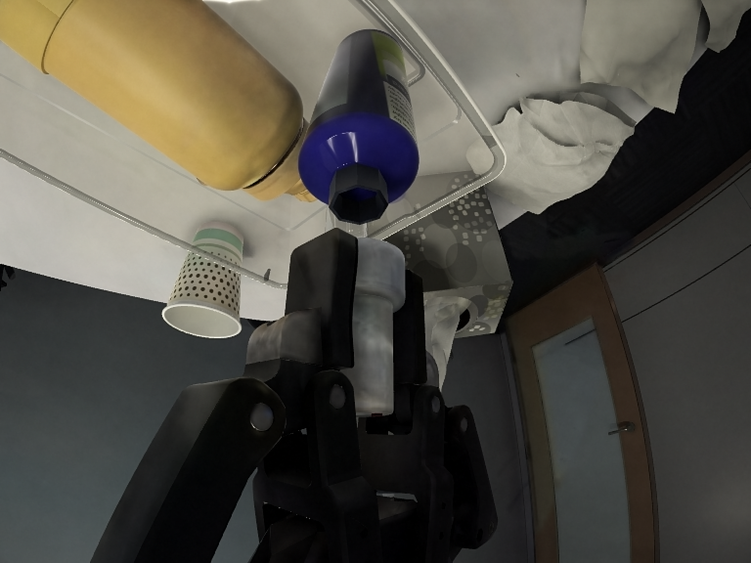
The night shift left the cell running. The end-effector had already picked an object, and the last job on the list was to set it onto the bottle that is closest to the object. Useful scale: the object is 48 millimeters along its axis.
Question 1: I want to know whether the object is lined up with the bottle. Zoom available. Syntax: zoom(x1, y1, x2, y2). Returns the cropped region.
zoom(220, 80, 640, 500)
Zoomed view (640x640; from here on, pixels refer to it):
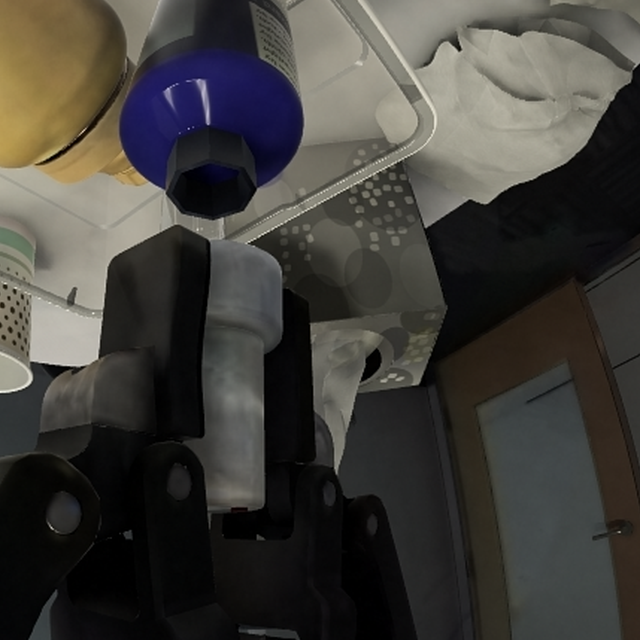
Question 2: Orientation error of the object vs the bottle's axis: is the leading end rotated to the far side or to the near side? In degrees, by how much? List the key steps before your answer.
If it were straight, the object would be seen about 57° from end-on
It's seen about 60° from end-on
Its back end leans 60 - 57 = 3° to the far side, so its leading end points to the near side
Final answer: Near side, 3 degrees
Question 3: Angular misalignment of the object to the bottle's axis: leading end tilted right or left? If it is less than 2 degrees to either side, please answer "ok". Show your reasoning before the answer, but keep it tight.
Leading end at (215, 275)
30 mm back along its center line: (217, 415)
If it were straight, that would be at (220, 412)
The difference has a component of 3.0 px left
At about 5.41 px/mm, that's 3.0 / 5.41 = 0.6 mm
Its back end leans asin(0.6 / 30) = 1° that way, so its leading end points right
Final answer: ok
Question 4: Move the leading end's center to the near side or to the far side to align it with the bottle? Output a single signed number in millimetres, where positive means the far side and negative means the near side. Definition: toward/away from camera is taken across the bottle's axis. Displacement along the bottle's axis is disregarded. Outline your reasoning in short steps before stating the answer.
Leading end at (215, 275), bottle at (211, 191)
Gap along the axis ≈ 28.6 mm
Pushed straight on, it lands at (212, 177)
Its miss has a component of 14.0 px to the near side
Scale that way ≈ 2.78 px/mm
Offset = 14.0 / 2.78 = 5.0 mm
Final answer: 5.0
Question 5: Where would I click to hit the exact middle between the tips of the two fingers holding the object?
(214, 276)
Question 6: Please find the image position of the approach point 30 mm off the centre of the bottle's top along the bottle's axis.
(214, 294)
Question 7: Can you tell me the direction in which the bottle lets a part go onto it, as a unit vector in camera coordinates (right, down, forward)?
[-0.05, -0.86, 0.50]
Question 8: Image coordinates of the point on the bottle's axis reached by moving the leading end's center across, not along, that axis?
(214, 288)
